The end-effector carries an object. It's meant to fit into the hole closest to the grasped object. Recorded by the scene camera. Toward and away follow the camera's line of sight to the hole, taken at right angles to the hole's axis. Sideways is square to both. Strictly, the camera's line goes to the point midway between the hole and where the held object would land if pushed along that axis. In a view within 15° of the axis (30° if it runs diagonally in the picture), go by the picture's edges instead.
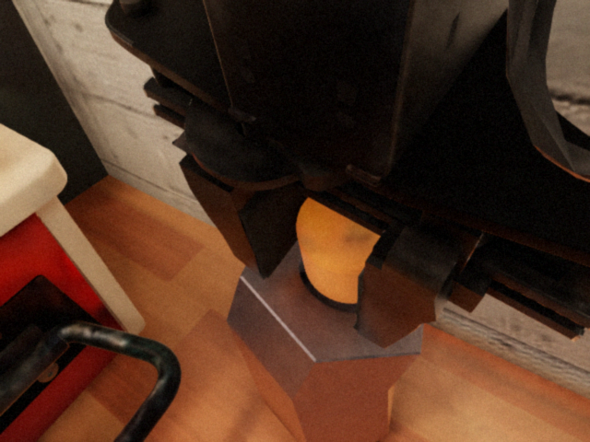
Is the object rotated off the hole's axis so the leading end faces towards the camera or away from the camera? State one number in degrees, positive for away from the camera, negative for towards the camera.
25
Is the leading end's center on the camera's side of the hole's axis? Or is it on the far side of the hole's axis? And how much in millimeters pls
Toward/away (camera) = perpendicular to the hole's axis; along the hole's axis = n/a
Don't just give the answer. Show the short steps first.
Leading end at [349, 261], hole at [342, 274]
Gap along the axis ≈ 6.1 mm
Pushed straight in, it lands at [342, 273]
Its miss has a component of 0.9 px away from the camera
Scale that way ≈ 2.33 px/mm
Offset = 0.9 / 2.33 = 0.4 mm
Answer: 0.4 mm to the far side
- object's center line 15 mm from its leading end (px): [349, 239]
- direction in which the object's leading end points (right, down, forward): [0.11, 0.47, 0.88]
